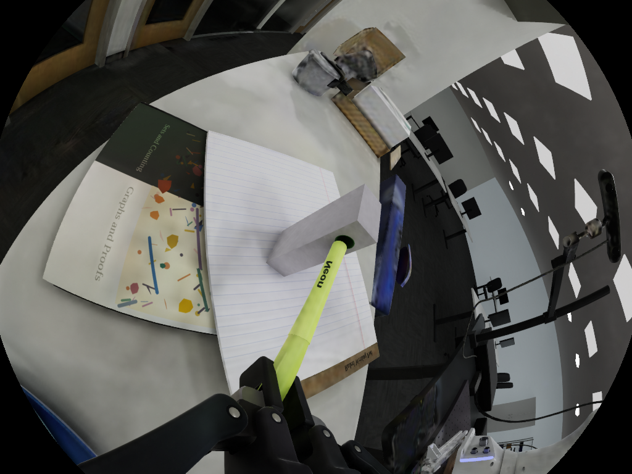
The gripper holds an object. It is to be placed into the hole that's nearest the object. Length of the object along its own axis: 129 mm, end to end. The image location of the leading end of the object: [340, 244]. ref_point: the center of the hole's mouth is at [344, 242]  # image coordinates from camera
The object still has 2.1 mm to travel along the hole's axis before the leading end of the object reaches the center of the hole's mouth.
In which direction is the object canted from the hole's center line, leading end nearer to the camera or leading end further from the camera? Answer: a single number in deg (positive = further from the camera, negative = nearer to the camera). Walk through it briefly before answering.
Leading end at [340, 244]
50 mm back along its center line: [315, 301]
If it were straight, that would be at [323, 304]
The difference has a component of 0.3 px nearer to the camera
At about 0.72 px/mm, that's 0.3 / 0.72 = 0.4 mm
Its rear end leans asin(0.4 / 50) = 0° that way
Answer: 0
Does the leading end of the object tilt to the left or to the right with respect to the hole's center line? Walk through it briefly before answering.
Leading end at [340, 244]
50 mm back along its center line: [315, 301]
If it were straight, that would be at [323, 304]
The difference has a component of 8.9 px to the left
At about 1.65 px/mm, that's 8.9 / 1.65 = 5.4 mm
Its rear end leans asin(5.4 / 50) = 6° that way, so its leading end points to the right
Answer: right
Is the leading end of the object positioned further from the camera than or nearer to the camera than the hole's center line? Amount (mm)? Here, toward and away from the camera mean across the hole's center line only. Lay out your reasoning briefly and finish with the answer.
Leading end at [340, 244], hole at [344, 242]
Gap along the axis ≈ 2.1 mm
Pushed straight in, it lands at [341, 242]
Its miss has a component of 1.3 px further from the camera
Scale that way ≈ 0.91 px/mm
Offset = 1.3 / 0.91 = 1.4 mm
Answer: further, 1.4 mm
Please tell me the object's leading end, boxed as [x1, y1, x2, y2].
[333, 239, 347, 249]
